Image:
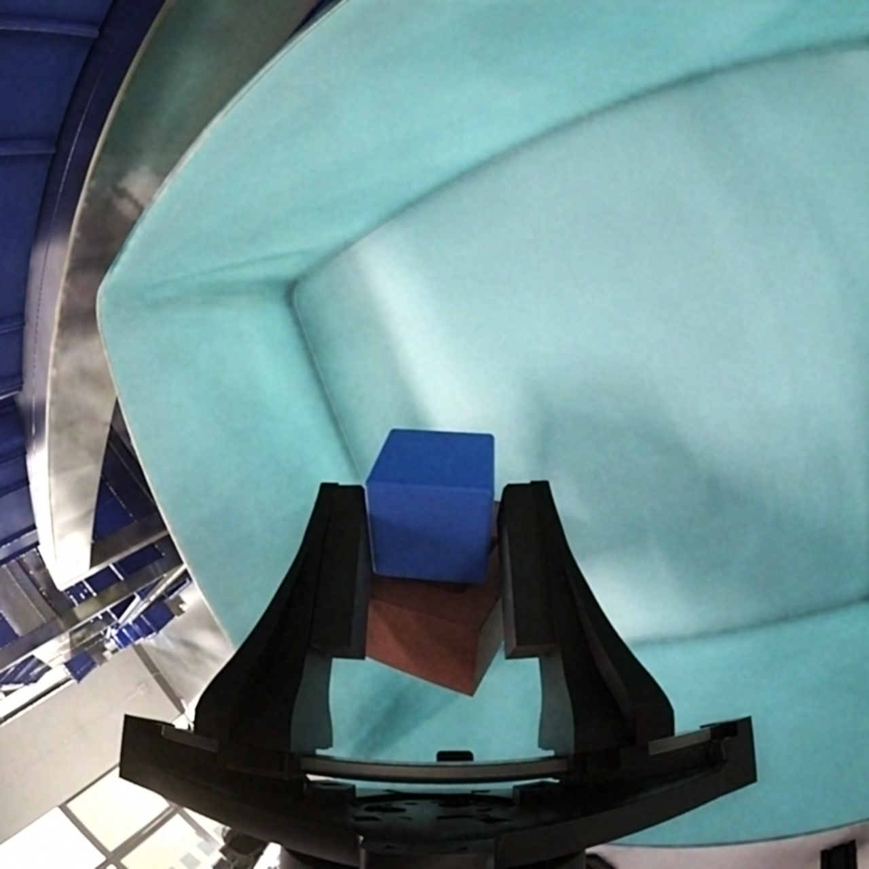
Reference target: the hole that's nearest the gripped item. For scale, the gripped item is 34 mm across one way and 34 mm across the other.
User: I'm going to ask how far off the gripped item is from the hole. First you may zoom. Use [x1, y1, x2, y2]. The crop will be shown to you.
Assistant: [270, 370, 610, 710]
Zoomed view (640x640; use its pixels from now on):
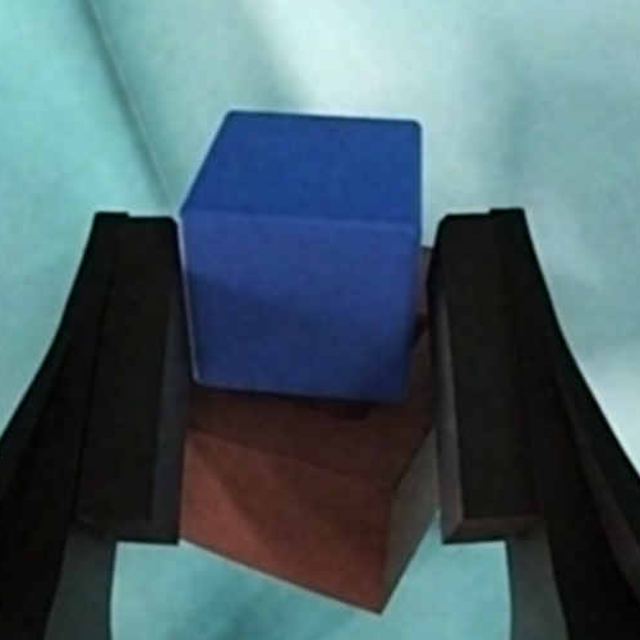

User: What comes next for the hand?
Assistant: Tilt the gripped item's back end 8° away from the viewer, pivoting on its leading end. Roll it 19° clockwise, as seen from its back end. Move the gripped item 10.4 mm away from the viewer. Then guide it straight in.

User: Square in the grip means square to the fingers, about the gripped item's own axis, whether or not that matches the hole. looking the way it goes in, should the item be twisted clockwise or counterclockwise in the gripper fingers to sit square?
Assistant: counterclockwise

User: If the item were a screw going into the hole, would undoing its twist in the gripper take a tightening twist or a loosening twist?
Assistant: It would take a loosening twist of 6 degrees.

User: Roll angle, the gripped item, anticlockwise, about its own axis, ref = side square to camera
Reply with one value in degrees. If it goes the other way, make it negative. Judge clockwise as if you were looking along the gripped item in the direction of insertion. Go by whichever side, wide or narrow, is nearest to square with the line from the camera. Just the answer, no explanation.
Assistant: -7

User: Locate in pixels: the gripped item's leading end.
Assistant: (310, 329)

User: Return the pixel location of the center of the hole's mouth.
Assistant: (309, 341)

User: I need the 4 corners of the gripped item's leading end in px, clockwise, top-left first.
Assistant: (233, 265), (410, 278), (405, 406), (193, 387)

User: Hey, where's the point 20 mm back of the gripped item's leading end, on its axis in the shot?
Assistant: (311, 235)

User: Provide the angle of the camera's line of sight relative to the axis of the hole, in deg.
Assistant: 56

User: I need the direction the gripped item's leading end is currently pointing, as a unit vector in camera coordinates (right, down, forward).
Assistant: [0.00, 0.90, 0.44]

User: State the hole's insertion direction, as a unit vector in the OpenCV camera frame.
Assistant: [0.00, 0.95, 0.32]

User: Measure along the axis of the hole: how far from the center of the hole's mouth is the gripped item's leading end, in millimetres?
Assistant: 9.4 mm

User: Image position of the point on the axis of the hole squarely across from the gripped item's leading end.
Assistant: (310, 299)

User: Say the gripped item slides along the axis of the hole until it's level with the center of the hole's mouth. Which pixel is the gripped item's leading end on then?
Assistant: (310, 373)
